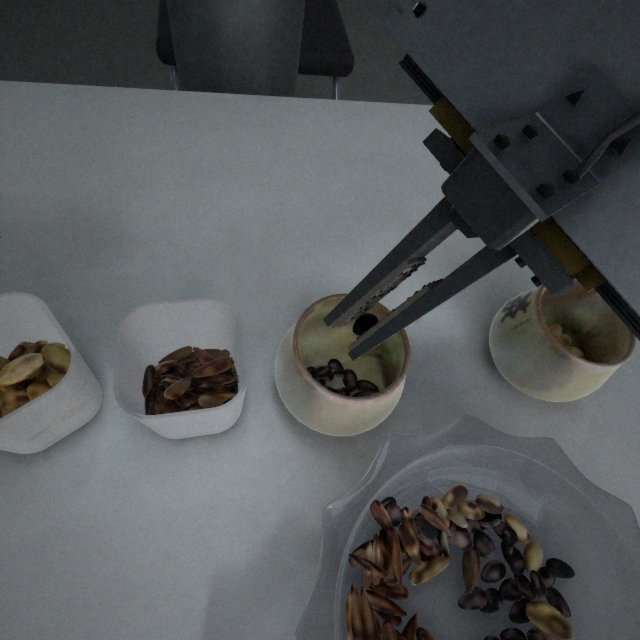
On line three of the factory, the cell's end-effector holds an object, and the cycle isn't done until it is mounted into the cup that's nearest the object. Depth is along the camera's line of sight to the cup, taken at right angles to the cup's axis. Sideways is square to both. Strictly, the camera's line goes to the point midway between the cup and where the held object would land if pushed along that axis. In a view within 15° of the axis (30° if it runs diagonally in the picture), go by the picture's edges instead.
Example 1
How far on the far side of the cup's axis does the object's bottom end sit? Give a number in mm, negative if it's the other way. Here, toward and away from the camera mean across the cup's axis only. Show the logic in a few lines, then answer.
Lower end at (364, 325), cup at (353, 343)
Gap along the axis ≈ 25.7 mm
Pushed straight in, it lands at (352, 347)
Its miss has a component of 3.6 px nearer to the camera
Scale that way ≈ 1.62 px/mm
Offset = 3.6 / 1.62 = 2.2 mm
So: -2.2

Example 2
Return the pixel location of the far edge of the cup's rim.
(374, 303)

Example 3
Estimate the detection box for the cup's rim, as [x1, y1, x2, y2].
[298, 296, 406, 397]

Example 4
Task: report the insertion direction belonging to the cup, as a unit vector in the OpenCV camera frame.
[-0.15, 0.47, 0.87]

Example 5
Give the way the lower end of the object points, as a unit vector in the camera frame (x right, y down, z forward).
[-0.16, 0.38, 0.91]

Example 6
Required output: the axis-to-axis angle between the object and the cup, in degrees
6°
